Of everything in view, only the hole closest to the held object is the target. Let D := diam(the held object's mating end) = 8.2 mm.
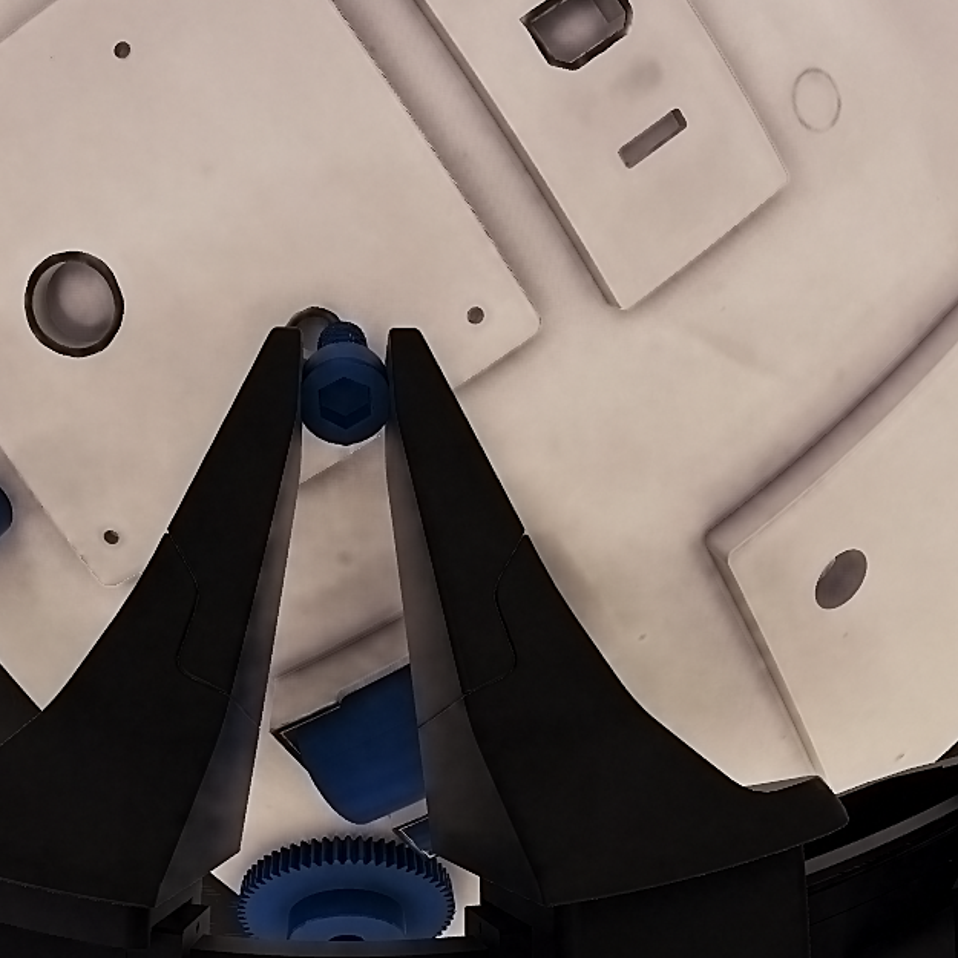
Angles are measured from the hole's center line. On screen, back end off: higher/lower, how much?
Lower, 5°

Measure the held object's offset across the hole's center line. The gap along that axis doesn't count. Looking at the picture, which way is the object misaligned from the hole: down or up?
Up

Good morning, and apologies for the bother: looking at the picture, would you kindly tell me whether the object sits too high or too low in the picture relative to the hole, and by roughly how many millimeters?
Too high, by 2.9 mm

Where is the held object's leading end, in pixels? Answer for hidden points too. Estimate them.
(342, 343)

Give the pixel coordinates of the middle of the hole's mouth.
(314, 339)

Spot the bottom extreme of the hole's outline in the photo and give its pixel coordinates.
(314, 361)

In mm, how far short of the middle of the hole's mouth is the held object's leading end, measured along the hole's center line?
Unclear from nearly end-on: about 11 to 27 mm. A look from the side would help.

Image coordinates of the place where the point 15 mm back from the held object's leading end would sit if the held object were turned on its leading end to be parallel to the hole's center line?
(343, 363)

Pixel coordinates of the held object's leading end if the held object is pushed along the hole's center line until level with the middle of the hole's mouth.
(341, 324)
